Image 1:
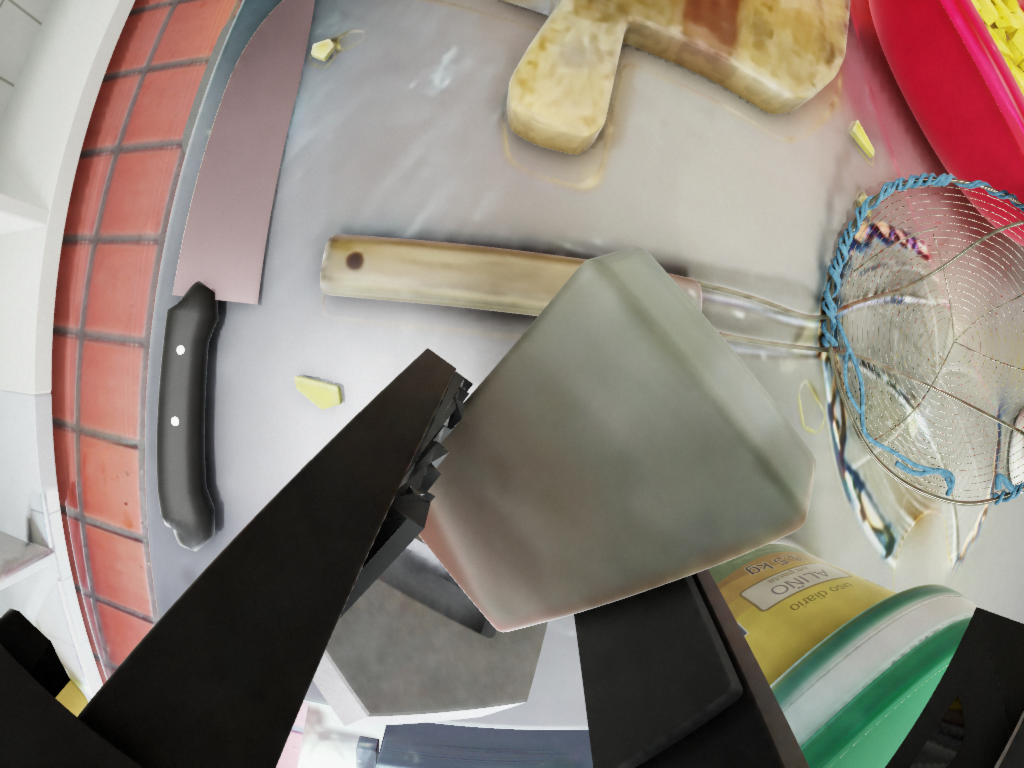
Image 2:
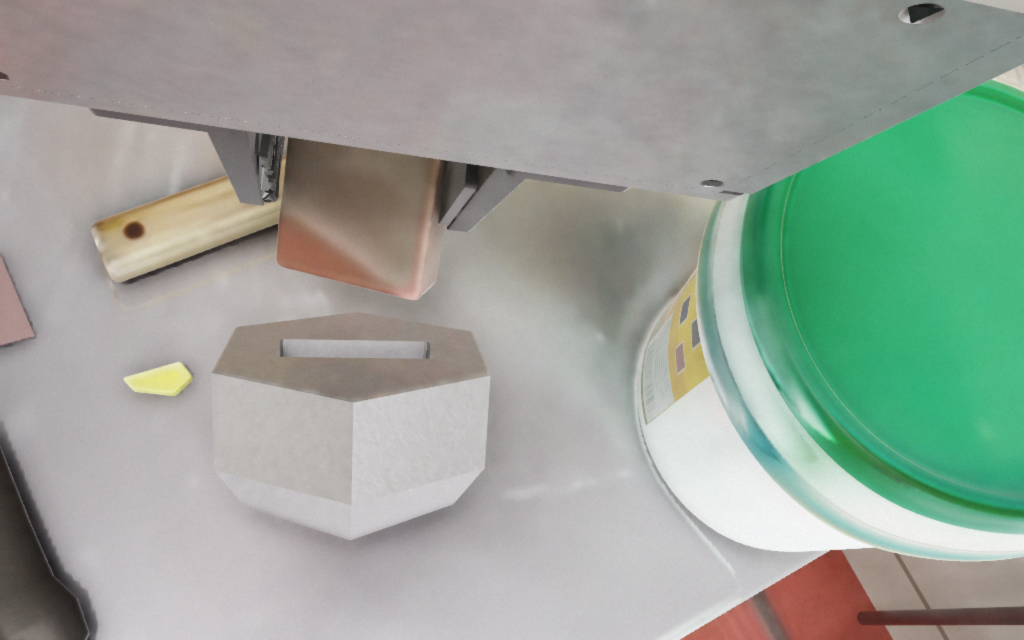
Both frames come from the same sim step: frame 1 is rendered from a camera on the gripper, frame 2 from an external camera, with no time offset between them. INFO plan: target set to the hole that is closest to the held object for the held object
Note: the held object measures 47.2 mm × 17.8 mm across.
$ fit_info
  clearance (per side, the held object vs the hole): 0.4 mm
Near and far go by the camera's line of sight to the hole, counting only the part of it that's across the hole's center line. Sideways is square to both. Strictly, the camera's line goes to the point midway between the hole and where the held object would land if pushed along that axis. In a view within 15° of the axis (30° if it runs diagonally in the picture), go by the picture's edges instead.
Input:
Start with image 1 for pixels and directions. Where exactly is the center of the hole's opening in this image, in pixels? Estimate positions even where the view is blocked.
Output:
(432, 578)
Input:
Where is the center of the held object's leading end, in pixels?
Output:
(462, 544)
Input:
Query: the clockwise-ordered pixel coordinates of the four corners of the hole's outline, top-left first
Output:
(374, 514), (509, 590), (493, 640), (346, 560)
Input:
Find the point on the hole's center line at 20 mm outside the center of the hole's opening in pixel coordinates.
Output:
(459, 549)
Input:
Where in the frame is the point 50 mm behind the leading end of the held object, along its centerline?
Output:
(582, 466)
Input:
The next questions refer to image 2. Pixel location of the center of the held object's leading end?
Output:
(355, 276)
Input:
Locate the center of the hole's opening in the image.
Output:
(355, 348)
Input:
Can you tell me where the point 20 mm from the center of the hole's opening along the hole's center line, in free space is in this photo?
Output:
(356, 287)
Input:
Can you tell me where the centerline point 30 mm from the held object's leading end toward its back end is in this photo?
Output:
(366, 182)
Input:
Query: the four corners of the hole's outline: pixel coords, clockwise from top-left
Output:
(280, 339), (429, 341), (433, 358), (274, 356)
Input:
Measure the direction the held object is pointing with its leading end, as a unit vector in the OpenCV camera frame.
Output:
[-0.18, 0.91, 0.38]
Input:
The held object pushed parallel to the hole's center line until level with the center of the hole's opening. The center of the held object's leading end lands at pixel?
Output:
(354, 349)
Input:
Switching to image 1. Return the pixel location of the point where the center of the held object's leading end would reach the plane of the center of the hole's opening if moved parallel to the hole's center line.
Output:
(430, 578)
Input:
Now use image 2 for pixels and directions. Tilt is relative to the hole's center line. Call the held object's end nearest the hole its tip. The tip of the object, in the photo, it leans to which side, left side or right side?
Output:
left
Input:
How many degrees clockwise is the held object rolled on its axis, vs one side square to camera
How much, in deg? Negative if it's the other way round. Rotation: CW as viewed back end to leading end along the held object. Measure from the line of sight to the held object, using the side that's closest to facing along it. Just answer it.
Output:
21
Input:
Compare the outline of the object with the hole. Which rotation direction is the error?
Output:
Clockwise
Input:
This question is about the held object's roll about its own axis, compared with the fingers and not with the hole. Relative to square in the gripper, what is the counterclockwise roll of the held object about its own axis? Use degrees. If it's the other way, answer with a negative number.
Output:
-23
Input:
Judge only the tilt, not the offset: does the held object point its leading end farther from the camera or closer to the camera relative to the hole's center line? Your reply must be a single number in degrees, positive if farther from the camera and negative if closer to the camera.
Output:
9
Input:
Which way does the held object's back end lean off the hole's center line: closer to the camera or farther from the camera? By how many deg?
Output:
Closer, 9°
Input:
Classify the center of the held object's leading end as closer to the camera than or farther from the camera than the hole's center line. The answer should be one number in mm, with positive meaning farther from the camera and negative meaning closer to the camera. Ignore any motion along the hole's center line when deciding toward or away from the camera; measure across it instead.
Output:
0
